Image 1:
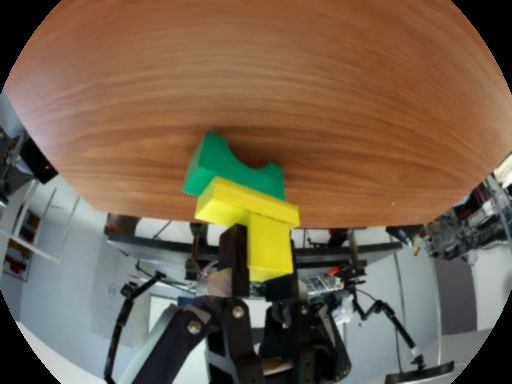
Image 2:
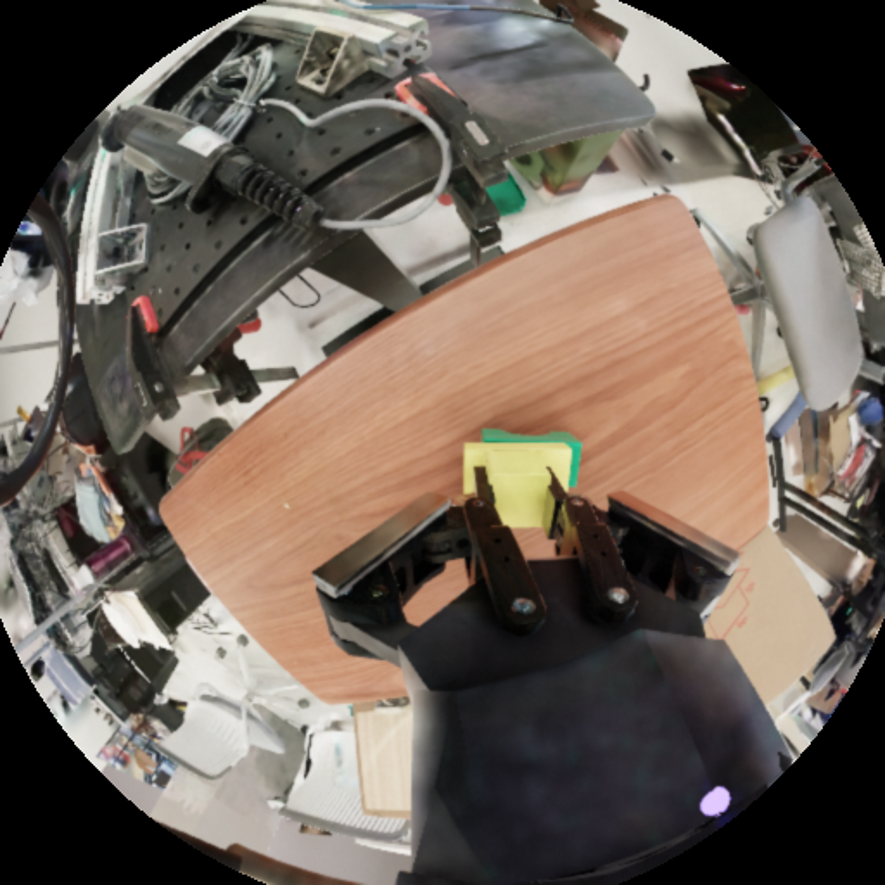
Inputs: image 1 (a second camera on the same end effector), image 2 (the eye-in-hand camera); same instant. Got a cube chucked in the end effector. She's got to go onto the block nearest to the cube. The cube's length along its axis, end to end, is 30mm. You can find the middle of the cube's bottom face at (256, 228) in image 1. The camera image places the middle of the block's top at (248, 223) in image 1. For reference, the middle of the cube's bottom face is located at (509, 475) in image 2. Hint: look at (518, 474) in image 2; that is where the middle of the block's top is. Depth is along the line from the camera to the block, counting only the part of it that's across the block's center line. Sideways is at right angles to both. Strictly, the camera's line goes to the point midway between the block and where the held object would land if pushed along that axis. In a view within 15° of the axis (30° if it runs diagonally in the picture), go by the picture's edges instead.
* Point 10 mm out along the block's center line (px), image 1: (248, 238)
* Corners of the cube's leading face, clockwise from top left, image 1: (224, 230), (249, 211), (289, 224), (261, 240)
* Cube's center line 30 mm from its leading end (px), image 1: (257, 275)
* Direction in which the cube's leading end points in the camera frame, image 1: [-0.03, -0.79, 0.61]
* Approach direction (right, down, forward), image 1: [0.00, -0.84, 0.55]
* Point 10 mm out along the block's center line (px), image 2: (521, 480)
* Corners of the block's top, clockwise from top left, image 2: (463, 448), (572, 448), (567, 497), (463, 498)
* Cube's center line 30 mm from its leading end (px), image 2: (517, 502)
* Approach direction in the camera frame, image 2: [0.07, -0.25, 0.96]
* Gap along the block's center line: 1.9 mm
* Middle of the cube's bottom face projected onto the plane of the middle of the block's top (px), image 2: (508, 474)
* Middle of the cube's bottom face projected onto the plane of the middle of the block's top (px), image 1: (256, 225)
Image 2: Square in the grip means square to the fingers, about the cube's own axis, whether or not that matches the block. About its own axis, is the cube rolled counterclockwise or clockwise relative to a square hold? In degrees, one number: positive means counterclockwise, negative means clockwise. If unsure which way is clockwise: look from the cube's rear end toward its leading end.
0
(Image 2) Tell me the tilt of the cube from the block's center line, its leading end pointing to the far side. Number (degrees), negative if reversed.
-5
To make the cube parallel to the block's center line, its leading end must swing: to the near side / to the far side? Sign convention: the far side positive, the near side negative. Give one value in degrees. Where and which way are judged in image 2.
5
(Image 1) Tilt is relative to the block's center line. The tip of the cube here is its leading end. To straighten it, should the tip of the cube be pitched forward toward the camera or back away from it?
The tip should be pitched forward toward the camera.
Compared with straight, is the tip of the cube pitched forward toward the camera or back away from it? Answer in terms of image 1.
The tip is pitched back away from the camera.
